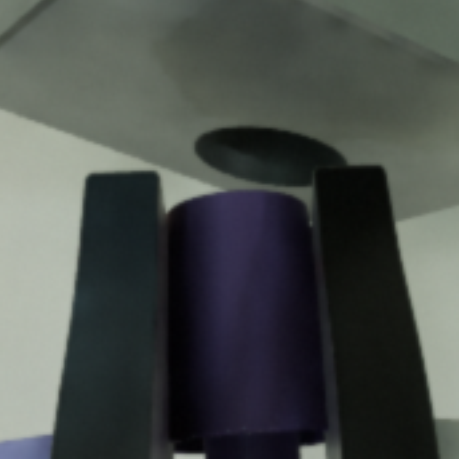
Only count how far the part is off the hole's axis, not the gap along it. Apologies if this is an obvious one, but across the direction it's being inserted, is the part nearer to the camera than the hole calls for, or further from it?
nearer

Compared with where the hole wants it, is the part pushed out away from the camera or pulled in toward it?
Pulled in

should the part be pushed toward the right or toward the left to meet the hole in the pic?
toward the right

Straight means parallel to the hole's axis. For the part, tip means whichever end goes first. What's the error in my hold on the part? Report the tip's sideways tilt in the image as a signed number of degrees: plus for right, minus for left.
-12°

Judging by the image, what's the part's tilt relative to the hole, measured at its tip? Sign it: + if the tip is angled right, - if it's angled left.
-12°

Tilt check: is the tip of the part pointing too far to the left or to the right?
left
